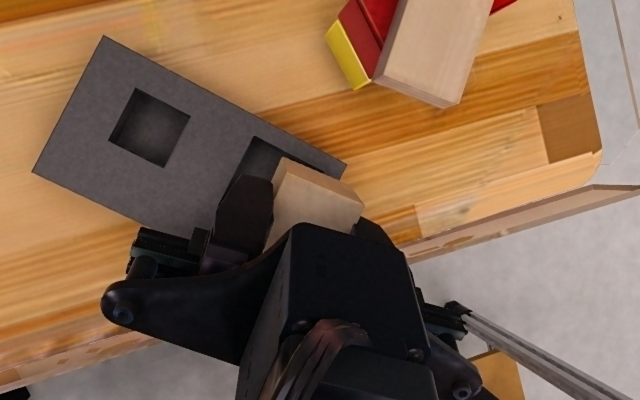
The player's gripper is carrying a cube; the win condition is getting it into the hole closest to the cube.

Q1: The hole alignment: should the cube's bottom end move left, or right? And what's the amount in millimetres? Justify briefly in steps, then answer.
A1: Leading end at (301, 204), hole at (271, 190)
Gap along the axis ≈ 8.5 mm
Pushed straight in, it lands at (298, 203)
Its miss has a component of 26.6 px right
Scale that way ≈ 2.46 px/mm
Offset = 26.6 / 2.46 = 10.8 mm
Answer: 10.8 mm left

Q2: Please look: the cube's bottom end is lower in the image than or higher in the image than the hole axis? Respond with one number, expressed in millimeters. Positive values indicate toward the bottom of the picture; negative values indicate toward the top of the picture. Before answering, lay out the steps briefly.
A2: Leading end at (301, 204), hole at (271, 190)
Gap along the axis ≈ 8.5 mm
Pushed straight in, it lands at (298, 203)
Its miss has a component of 13.7 px toward the bottom of the picture
Scale that way ≈ 2.47 px/mm
Offset = 13.7 / 2.47 = 5.5 mm
Answer: 5.5

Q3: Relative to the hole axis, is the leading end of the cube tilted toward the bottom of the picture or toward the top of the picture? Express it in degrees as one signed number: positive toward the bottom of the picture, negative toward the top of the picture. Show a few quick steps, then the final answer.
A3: Leading end at (301, 204)
20 mm back along its center line: (306, 219)
If it were straight, that would be at (309, 208)
The difference has a component of 11.5 px toward the bottom of the picture
At about 2.81 px/mm, that's 11.5 / 2.81 = 4.1 mm
Its rear end leans asin(4.1 / 20) = 12° that way, so its leading end points toward the top of the picture
Answer: -12

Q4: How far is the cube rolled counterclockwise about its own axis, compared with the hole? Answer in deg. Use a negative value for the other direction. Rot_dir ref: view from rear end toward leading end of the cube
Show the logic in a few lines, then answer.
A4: Across its leading end, its midline runs from (266, 190) to (335, 218)
Matched to the hole, that would run from (268, 188) to (334, 221)
So it's rolled about 4° counterclockwise
Answer: 4

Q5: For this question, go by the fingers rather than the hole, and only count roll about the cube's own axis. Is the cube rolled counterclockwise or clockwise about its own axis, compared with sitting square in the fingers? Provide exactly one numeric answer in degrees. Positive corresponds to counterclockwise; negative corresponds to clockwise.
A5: -6

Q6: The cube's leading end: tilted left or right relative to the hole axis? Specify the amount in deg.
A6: 4° right

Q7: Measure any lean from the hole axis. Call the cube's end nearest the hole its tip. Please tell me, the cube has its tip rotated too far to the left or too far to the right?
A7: Too far to the right.
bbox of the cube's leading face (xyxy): [251, 155, 351, 251]
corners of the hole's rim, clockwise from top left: (253, 135), (325, 172), (289, 243), (216, 208)
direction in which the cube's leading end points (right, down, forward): [-0.12, -0.26, 0.96]
